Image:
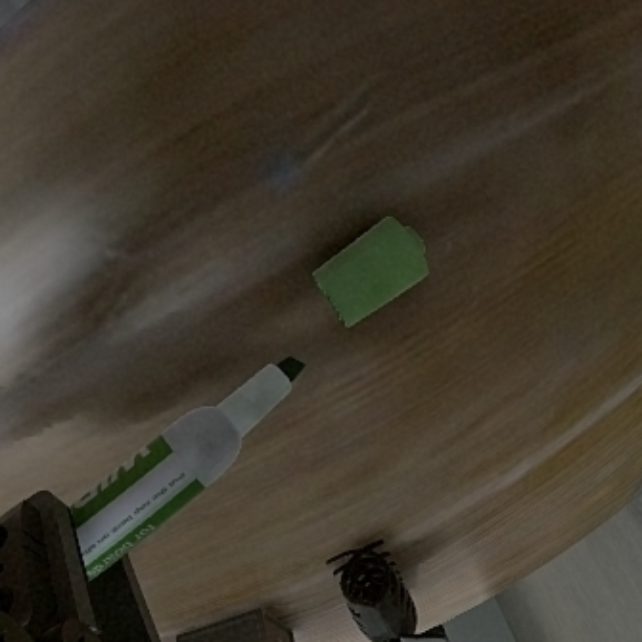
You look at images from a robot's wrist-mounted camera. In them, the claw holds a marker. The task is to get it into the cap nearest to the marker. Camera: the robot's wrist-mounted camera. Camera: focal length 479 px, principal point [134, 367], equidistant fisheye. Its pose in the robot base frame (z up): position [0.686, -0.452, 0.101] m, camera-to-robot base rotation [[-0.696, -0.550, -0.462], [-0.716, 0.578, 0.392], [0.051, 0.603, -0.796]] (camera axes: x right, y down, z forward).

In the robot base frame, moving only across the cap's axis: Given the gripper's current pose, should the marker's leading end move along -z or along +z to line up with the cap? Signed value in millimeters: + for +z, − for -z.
-7.9

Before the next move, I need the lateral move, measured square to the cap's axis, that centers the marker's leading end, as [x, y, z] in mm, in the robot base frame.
[3.8, -0.2, -7.9]

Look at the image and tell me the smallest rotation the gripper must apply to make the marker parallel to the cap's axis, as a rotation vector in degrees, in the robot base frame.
[-20, 1, 7]

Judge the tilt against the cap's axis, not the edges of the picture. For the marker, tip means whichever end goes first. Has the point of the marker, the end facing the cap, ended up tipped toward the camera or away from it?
Away from it

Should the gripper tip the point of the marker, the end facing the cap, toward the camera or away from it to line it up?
Toward the camera
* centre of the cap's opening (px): [329, 300]
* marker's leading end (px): [303, 360]
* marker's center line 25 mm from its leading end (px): [223, 430]
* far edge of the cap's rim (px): [329, 302]
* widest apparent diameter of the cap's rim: 56 px
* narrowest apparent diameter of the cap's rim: 3 px
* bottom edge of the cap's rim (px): [345, 324]
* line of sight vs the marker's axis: 74°
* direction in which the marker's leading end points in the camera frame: [0.77, -0.64, 0.00]
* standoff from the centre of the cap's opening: 13.2 mm
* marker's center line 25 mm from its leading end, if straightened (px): [217, 416]
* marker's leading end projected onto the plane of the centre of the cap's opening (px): [349, 328]
